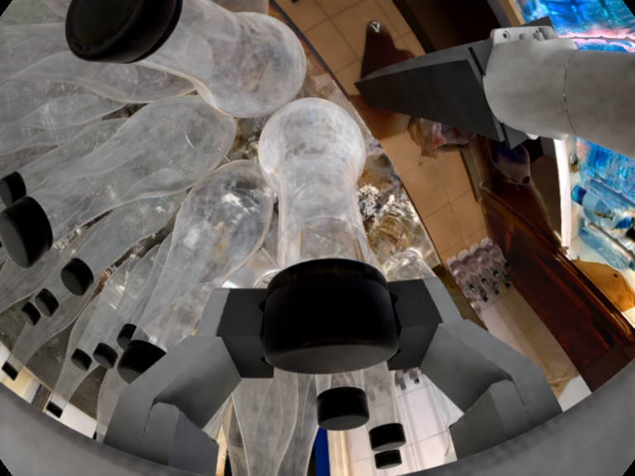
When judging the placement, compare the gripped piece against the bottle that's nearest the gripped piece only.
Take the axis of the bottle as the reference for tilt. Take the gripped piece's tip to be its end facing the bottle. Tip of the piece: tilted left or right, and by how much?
Right by 2°
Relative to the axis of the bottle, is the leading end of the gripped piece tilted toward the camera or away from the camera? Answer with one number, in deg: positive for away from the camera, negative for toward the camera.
-19
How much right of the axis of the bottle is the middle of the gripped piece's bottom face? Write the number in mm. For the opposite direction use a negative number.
-0.2
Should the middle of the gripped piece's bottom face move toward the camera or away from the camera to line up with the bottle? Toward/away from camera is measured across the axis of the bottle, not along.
away
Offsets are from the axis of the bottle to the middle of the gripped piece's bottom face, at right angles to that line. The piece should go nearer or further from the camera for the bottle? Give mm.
Further, 3.0 mm.
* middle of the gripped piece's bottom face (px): [327, 293]
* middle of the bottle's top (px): [327, 285]
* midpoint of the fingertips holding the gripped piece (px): [326, 299]
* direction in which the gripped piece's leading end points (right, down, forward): [-0.04, -0.76, 0.65]
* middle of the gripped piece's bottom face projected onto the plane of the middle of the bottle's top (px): [325, 277]
